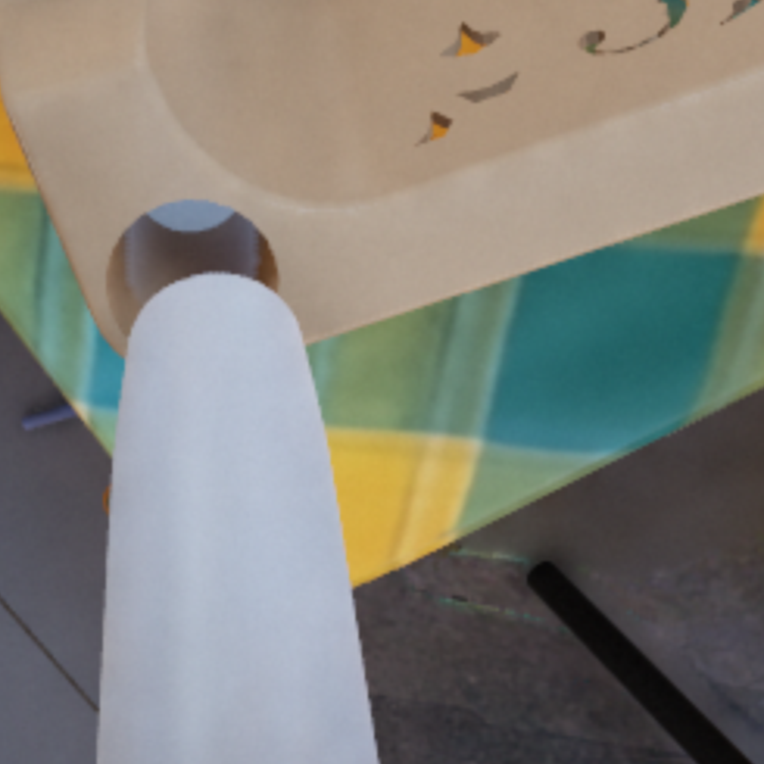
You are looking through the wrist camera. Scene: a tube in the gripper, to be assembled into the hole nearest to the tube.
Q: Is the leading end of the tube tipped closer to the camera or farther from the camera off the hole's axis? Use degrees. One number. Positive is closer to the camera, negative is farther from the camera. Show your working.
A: Leading end at x=215, y=351
30 mm back along its center line: x=226, y=566
If it were straight, that would be at x=221, y=540
The difference has a component of 26.3 px farther from the camera
At about 11.83 px/mm, that's 26.3 / 11.83 = 2.2 mm
Its rear end leans asin(2.2 / 30) = 4° that way, so its leading end points closer to the camera
Answer: 4

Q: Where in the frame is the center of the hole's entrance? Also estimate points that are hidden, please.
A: x=192, y=285

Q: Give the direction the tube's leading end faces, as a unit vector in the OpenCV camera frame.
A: [-0.02, -0.69, 0.72]

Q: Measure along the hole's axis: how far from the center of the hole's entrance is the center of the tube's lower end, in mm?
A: 14.6 mm

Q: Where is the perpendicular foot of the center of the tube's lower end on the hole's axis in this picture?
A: x=192, y=354

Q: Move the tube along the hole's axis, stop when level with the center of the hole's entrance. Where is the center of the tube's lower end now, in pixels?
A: x=212, y=283
